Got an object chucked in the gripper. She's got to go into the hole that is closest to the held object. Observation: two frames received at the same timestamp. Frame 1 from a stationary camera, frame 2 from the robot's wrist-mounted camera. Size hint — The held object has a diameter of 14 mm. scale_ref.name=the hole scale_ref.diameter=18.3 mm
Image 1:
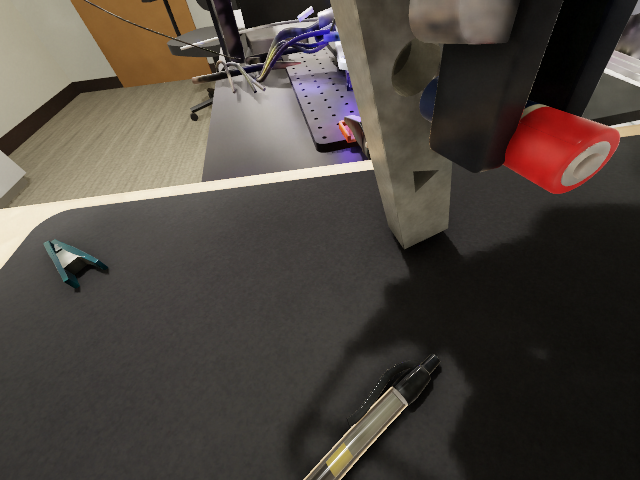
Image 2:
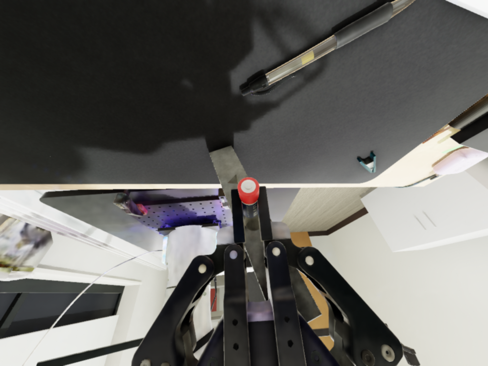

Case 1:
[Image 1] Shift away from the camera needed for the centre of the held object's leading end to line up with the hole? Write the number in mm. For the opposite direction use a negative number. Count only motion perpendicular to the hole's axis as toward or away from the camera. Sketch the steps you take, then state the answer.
Image 1: leading end at (437, 97), hole at (415, 68)
Image 2: leading end at (250, 211), hole at (253, 221)
Let g be the gap along the axis, d the offset away from image 1's camera, and s the offset downward in image 1
s ≈ 3.6 mm
In image 1 it looks 11.1 mm out along the axis: 0.61 g + 0.79 d - 0.02 s = 11.1
In image 2 it looks -2.1 mm across the axis (right is positive): -0.87 d + 0.49 s = -2.1
Solving: g = 12.6 mm, d = 4.4 mm
So: -4.4
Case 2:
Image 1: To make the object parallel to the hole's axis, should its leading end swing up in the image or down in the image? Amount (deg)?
Up, 5 degrees
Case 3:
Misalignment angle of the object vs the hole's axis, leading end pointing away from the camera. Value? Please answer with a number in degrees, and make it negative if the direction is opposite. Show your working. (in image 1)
Leading end at (437, 97)
50 mm back along its center line: (587, 166)
If it were straight, that would be at (571, 187)
The difference has a component of 5.9 px towards the camera
At about 1.91 px/mm, that's 5.9 / 1.91 = 3.1 mm
Its tail end leans asin(3.1 / 50) = 4° that way, so its leading end points away from the camera
So: 4
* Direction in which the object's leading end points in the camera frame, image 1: [-0.28, -0.66, 0.70]
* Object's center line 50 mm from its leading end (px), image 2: (248, 185)
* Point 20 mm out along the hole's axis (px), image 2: (252, 212)
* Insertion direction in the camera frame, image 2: [0.08, 0.57, 0.82]
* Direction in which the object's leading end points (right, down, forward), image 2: [0.06, 0.48, 0.87]
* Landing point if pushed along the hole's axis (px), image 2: (251, 216)
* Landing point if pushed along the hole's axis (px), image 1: (417, 84)
